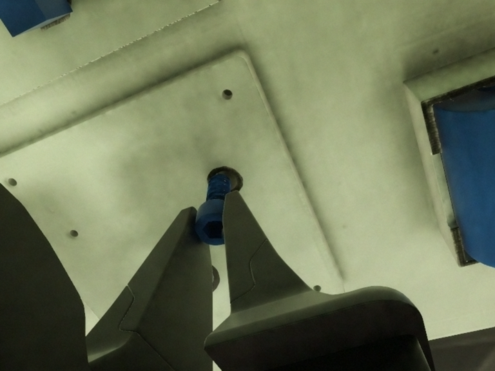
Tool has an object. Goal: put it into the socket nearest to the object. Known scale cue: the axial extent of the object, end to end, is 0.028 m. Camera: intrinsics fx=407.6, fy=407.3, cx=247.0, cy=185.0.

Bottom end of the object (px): [219, 182]
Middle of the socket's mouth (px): [225, 181]
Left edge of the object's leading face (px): [208, 180]
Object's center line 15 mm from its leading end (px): [217, 206]
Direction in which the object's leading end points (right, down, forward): [-0.01, -0.51, 0.86]
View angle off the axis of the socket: 31°
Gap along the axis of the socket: 1.4 mm
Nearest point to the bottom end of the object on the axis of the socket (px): [224, 183]
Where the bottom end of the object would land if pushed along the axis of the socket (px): [220, 180]
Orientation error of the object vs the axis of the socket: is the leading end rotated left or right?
Left
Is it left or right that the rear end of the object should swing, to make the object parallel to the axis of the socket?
Left
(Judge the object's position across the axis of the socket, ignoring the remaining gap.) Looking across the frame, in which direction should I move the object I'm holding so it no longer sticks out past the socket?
To the right.
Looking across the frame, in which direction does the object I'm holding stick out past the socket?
To the left.
